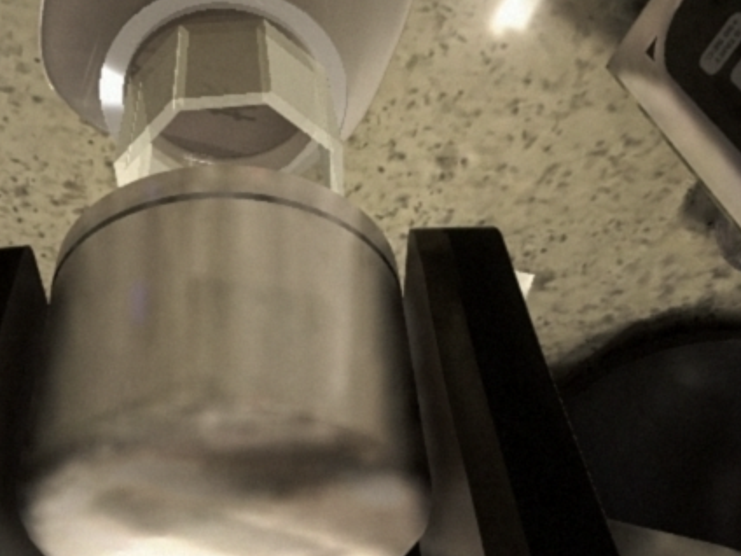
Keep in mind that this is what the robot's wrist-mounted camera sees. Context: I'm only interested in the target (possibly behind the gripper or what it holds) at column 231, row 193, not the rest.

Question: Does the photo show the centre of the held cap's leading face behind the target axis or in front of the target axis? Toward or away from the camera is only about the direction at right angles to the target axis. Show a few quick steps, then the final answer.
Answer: Leading end at x=228, y=286, target at x=231, y=193
Gap along the axis ≈ 18.2 mm
Pushed straight on, it lands at x=228, y=175
Its miss has a component of 18.5 px toward the viewer
Scale that way ≈ 7.53 px/mm
Offset = 18.5 / 7.53 = 2.5 mm
So: in front
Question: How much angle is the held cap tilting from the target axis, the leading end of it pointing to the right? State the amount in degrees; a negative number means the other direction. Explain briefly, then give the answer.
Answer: Leading end at x=228, y=286
20 mm back along its center line: x=226, y=496
If it were straight, that would be at x=229, y=472
The difference has a component of 3.3 px to the left
At about 13.78 px/mm, that's 3.3 / 13.78 = 0.2 mm
Its rear end leans asin(0.2 / 20) = 1° that way, so its leading end points to the right
So: +1
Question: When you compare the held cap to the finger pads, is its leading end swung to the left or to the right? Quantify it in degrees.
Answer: 1° right
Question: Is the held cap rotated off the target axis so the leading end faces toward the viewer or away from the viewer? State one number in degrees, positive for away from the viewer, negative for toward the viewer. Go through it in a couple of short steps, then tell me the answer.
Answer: If it were straight, the held cap would be seen about 41° from end-on
It's seen about 50° from end-on
Its rear end leans 50 - 41 = 9° away from the viewer, so its leading end points toward the viewer
So: -9
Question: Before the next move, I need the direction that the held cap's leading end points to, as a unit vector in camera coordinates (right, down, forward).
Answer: [-0.04, -0.67, 0.74]
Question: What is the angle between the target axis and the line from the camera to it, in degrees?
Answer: 35
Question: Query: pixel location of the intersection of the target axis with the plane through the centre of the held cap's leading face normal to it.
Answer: x=232, y=306
